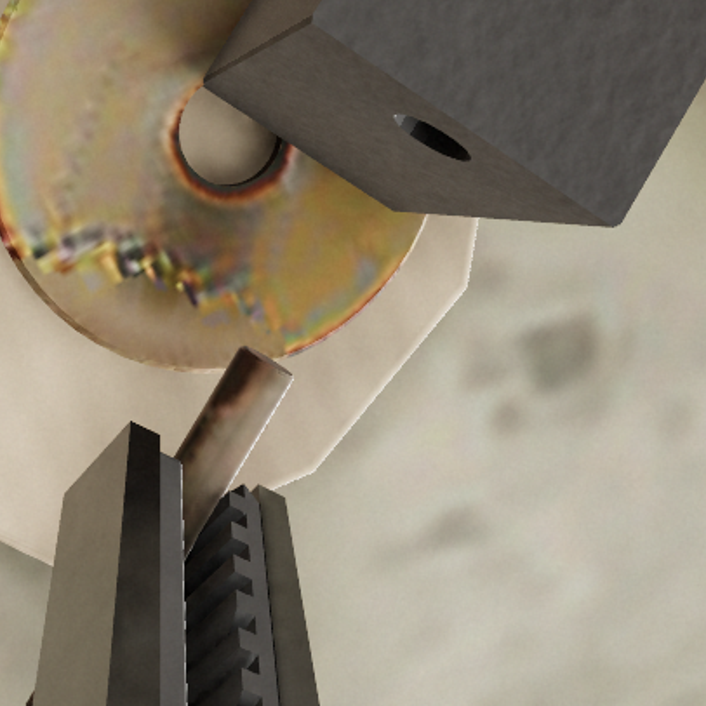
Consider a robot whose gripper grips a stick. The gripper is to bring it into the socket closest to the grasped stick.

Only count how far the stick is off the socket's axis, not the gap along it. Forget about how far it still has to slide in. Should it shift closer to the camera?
Yes
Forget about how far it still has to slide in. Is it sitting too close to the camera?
No
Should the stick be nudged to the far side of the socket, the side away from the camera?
No
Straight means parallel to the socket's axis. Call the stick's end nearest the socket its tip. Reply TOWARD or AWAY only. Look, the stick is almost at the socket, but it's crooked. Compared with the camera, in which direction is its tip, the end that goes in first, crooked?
TOWARD
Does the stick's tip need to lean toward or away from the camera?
It needs to lean away from the camera.
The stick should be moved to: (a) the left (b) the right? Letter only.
b
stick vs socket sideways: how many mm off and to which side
3 mm, left
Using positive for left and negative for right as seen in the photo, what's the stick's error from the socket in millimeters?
+3 mm
